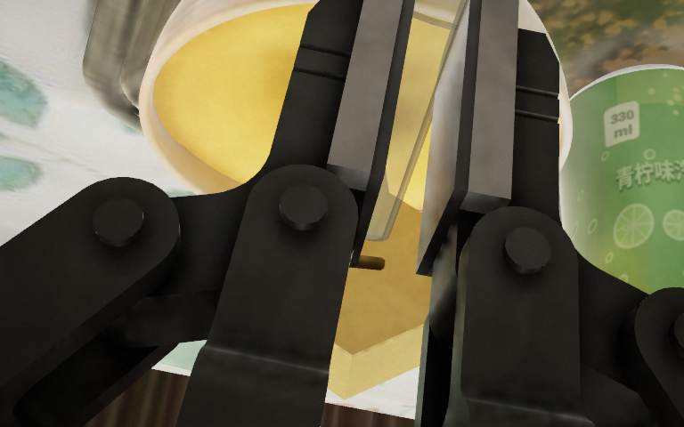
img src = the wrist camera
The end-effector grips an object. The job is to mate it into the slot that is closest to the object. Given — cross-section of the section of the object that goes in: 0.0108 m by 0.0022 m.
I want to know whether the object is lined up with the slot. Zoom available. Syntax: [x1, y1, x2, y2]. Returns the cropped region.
[290, 210, 400, 320]
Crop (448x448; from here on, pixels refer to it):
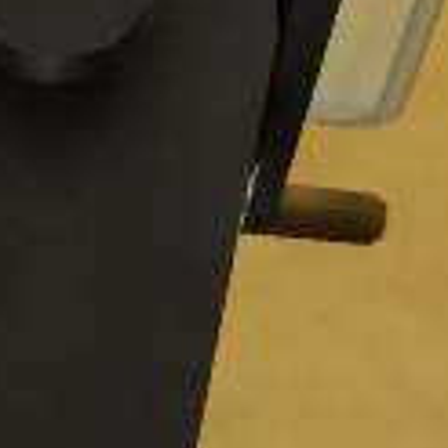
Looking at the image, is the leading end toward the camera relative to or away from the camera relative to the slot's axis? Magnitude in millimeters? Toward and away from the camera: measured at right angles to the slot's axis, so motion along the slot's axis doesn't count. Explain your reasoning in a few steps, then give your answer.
Leading end at [296, 111], slot at [283, 210]
Gap along the axis ≈ 15.6 mm
Pushed straight in, it lands at [277, 234]
Its miss has a component of 24.9 px toward the camera
Scale that way ≈ 15.24 px/mm
Offset = 24.9 / 15.24 = 1.6 mm
Answer: 1.6 mm toward
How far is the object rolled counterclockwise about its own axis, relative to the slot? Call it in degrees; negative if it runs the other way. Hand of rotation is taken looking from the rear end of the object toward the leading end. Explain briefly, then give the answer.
Across its leading end, its midline runs from [228, 89] to [364, 134]
Matched to the slot, that would run from [225, 102] to [366, 120]
So it's rolled about 12° clockwise
Answer: -12
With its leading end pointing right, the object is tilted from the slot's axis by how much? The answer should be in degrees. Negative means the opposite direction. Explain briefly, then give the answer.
Leading end at [296, 111]
10 mm back along its center line: [323, 28]
If it were straight, that would be at [310, 23]
The difference has a component of 13.7 px right
At about 19.35 px/mm, that's 13.7 / 19.35 = 0.7 mm
Its rear end leans asin(0.7 / 10) = 4° that way, so its leading end points left
Answer: -4
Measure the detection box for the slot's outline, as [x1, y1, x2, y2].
[179, 177, 387, 245]
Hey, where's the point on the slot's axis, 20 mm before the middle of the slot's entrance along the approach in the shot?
[309, 47]
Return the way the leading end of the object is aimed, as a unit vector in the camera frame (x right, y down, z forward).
[-0.12, 0.46, 0.88]
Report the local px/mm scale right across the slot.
17.0
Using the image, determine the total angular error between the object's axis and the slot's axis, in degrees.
4
